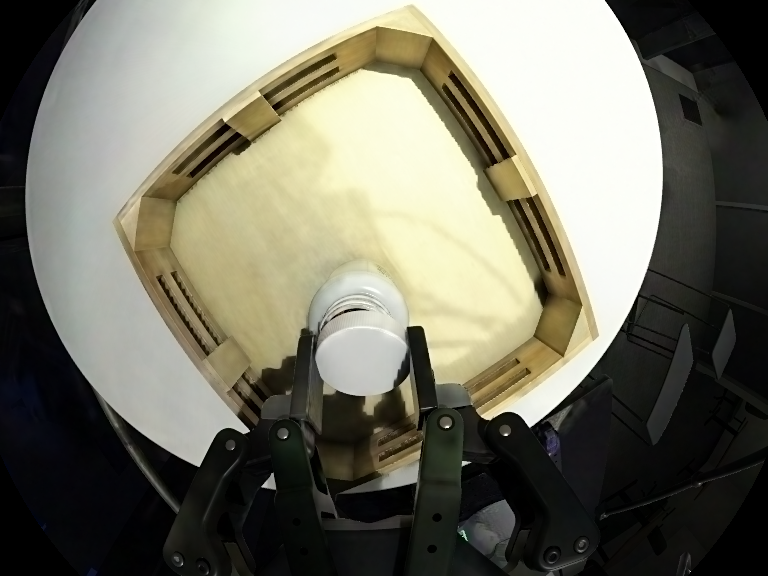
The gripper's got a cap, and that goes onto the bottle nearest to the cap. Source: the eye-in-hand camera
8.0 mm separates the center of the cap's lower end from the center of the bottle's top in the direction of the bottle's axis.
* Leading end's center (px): (363, 348)
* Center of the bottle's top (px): (357, 341)
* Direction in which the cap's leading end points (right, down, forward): [-0.05, -0.50, 0.87]
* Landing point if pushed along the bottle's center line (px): (363, 341)

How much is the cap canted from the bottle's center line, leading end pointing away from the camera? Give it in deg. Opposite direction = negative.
-18

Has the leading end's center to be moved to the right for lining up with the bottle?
No

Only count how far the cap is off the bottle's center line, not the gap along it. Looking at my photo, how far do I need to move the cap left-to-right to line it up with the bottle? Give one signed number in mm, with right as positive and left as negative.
-3 mm
